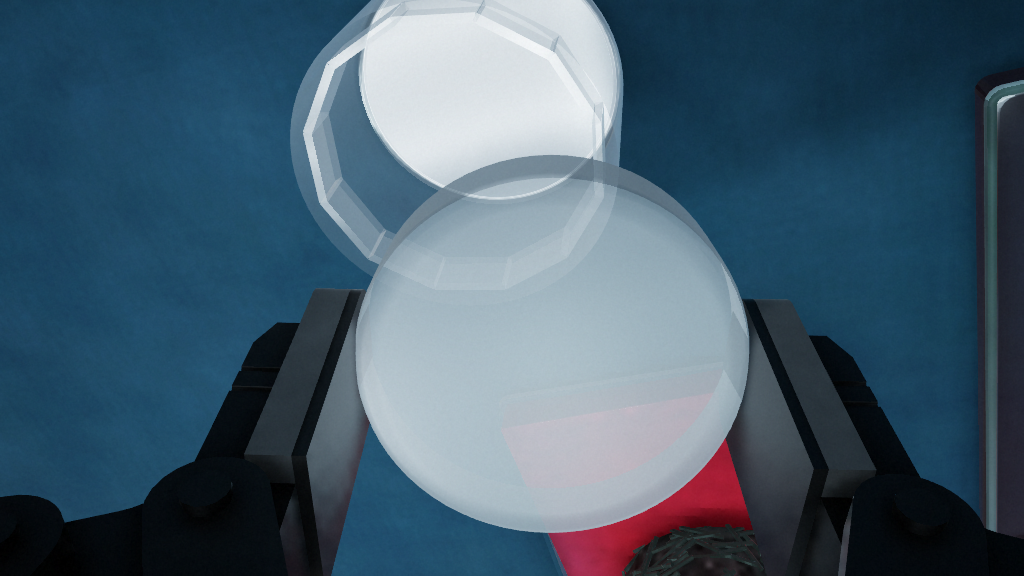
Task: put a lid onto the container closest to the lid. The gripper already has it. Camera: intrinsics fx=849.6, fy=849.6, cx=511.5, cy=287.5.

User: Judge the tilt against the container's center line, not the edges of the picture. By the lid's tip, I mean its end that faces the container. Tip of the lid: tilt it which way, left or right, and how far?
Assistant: 3° to the right
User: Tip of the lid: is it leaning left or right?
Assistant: Left.
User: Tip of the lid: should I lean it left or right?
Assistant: Right.
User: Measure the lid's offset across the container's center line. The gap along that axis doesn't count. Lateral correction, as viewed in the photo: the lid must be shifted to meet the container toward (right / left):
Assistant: Left
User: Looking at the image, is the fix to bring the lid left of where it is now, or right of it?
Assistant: The fix is to bring it left.
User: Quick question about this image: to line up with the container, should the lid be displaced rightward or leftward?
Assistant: It should be displaced leftward.
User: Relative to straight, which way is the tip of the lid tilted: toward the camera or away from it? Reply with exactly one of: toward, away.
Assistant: away
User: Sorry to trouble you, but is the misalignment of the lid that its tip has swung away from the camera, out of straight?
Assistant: Yes
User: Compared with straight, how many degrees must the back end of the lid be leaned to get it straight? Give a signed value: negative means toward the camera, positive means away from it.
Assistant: +14°
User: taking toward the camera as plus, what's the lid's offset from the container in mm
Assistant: -13.9 mm
